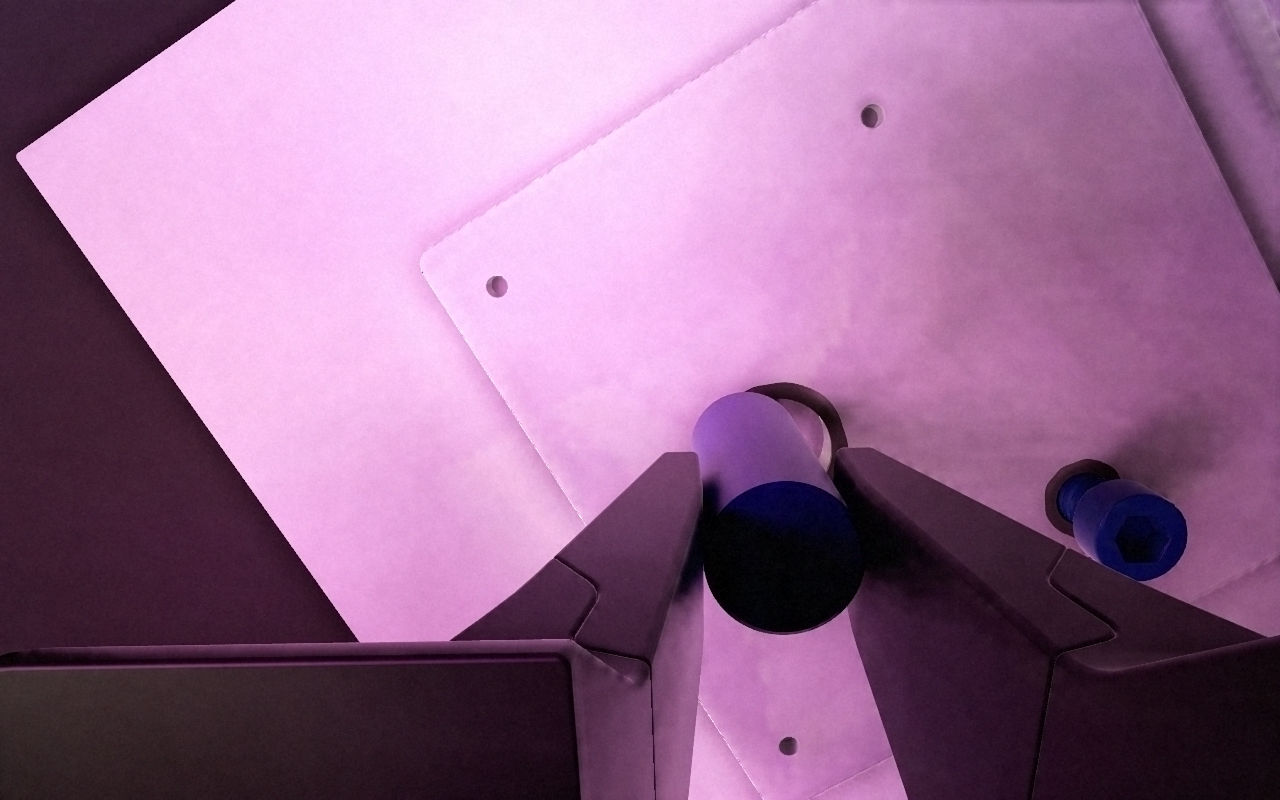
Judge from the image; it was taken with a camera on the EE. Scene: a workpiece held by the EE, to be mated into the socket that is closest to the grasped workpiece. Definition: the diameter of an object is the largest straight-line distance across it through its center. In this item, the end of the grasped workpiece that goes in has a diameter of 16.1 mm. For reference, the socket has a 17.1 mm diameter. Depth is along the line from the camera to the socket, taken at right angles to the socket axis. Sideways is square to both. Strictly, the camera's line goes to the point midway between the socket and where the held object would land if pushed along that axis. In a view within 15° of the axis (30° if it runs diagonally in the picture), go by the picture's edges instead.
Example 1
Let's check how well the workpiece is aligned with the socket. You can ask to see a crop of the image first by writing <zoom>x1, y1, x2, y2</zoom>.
<zoom>540, 300, 840, 600</zoom>
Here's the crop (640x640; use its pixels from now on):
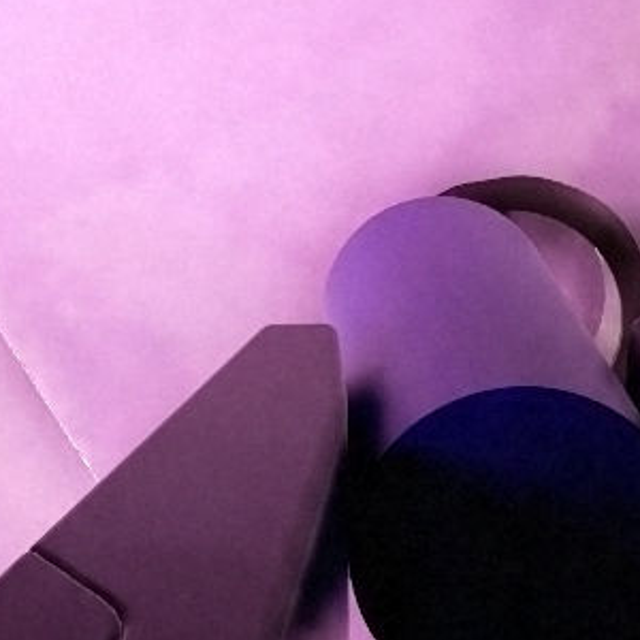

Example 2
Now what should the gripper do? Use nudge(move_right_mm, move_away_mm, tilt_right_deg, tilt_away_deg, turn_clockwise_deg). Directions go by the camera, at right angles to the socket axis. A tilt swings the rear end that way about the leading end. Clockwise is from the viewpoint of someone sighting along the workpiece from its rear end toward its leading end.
nudge(4.2, 5.0, 0, 0, 0)
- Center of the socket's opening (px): (506, 323)
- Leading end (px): (437, 307)
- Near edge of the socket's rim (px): (465, 218)
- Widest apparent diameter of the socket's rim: 234 px
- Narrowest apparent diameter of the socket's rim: 221 px
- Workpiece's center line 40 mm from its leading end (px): (503, 491)
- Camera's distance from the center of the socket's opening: 15.1 cm
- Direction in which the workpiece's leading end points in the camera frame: [0.02, -0.19, 0.98]

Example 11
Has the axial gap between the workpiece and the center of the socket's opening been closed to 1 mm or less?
No
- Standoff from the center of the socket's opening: 0.0072 m
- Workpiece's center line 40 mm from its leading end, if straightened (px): (501, 499)
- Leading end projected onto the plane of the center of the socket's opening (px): (429, 283)
